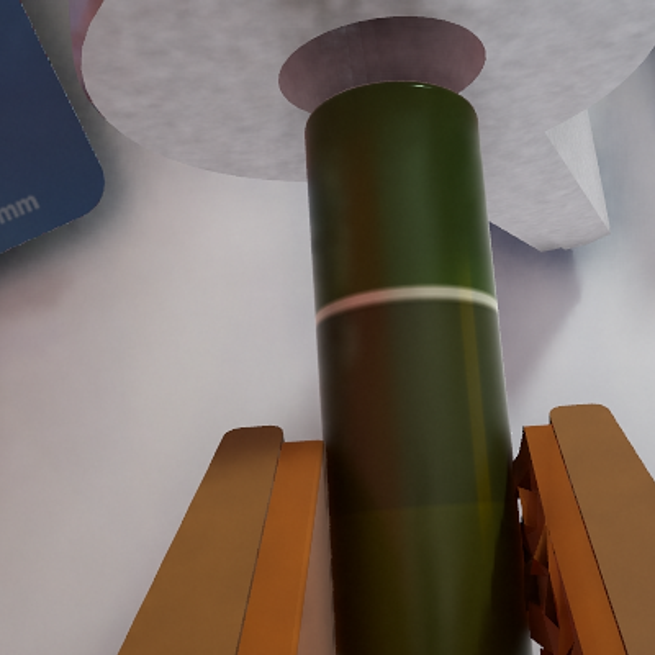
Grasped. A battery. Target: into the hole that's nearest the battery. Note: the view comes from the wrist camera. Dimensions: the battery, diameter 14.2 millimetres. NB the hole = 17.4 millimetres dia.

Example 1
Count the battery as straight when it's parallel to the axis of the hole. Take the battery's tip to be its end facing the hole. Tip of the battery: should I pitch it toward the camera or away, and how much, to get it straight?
Toward, 3°
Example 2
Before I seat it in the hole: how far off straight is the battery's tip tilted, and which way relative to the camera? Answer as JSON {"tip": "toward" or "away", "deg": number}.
{"tip": "away", "deg": 3}
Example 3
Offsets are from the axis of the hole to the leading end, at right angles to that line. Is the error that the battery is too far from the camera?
No
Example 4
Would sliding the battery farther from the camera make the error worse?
No
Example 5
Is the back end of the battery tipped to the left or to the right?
left
